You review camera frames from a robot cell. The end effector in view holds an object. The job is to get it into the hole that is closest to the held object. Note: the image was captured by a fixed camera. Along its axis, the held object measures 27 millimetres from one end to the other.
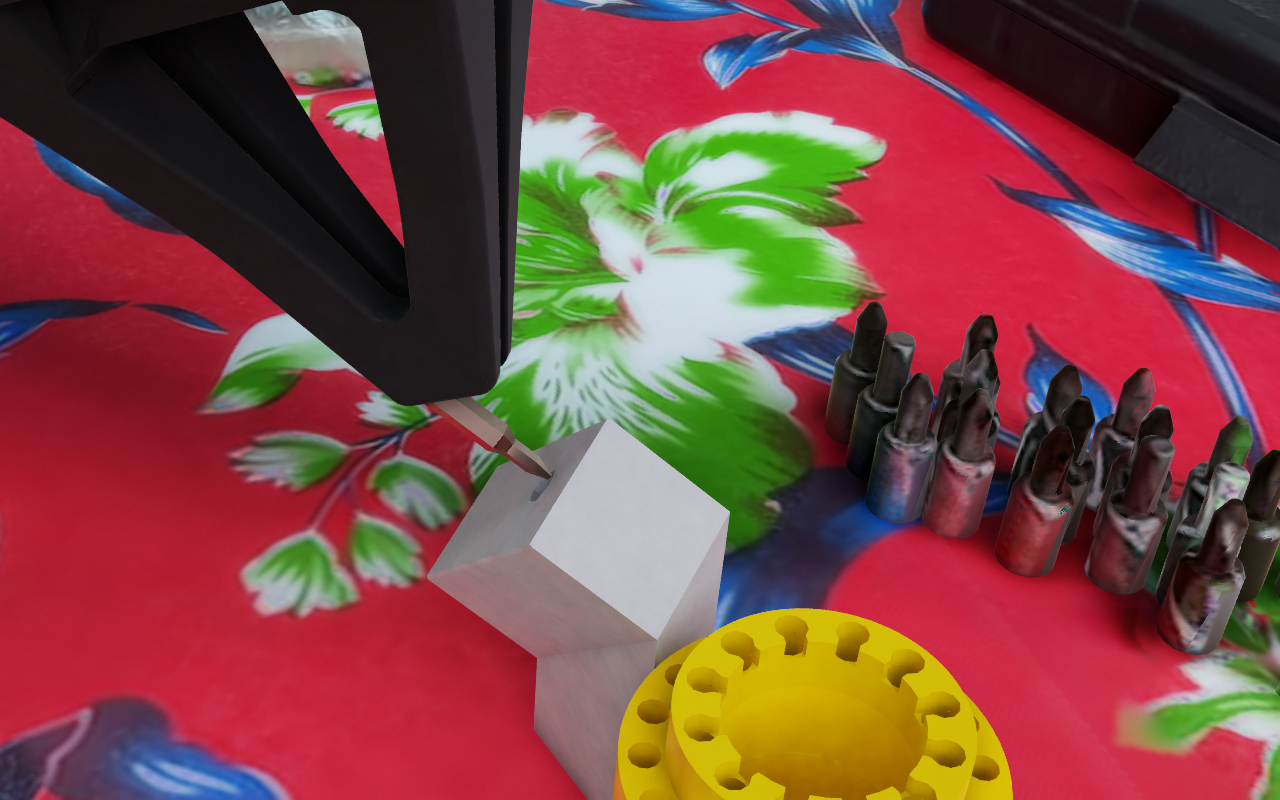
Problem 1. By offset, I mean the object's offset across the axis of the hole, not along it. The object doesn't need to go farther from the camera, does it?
Yes, it does.
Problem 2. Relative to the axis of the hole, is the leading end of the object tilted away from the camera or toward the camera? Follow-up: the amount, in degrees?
toward, 1.4°
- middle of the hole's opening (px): (541, 486)
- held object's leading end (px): (549, 476)
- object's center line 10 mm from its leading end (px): (491, 433)
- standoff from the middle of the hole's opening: 0.9 mm
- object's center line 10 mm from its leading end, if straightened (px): (492, 433)
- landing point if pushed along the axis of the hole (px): (555, 480)
